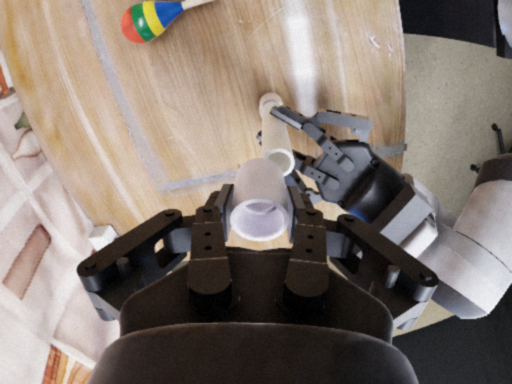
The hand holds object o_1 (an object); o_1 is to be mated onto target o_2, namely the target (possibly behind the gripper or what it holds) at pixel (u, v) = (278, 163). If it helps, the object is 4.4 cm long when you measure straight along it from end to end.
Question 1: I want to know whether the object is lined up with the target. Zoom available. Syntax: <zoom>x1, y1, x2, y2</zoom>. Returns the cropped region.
<zoom>200, 110, 320, 230</zoom>
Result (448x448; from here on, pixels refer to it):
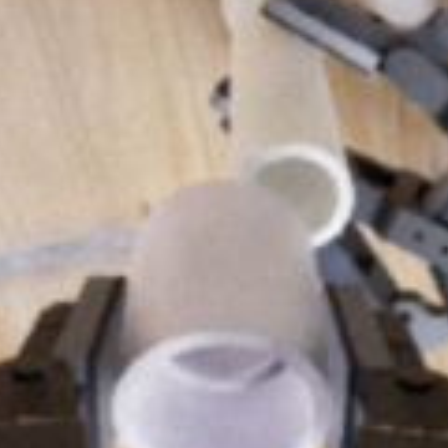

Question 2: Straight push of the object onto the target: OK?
Not yet. Move the object 0.0141 m right and 0.0032 m away from the camera. Then guide it straight on.

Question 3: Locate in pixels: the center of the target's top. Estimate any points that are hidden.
(291, 200)

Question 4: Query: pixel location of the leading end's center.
(224, 256)

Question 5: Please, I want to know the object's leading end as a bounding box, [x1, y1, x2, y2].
[135, 178, 312, 325]

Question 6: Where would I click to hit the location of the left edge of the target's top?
(229, 202)

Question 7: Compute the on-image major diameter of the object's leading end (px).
177 px

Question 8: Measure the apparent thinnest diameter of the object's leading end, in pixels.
147 px

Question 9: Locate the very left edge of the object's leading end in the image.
(135, 260)

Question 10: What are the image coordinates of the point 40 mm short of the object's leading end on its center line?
(222, 400)

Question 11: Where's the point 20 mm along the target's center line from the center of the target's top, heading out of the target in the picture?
(296, 250)

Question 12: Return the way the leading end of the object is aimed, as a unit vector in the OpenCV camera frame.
[0.02, -0.60, 0.80]

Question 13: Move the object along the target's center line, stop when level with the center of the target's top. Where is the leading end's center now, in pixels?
(225, 190)
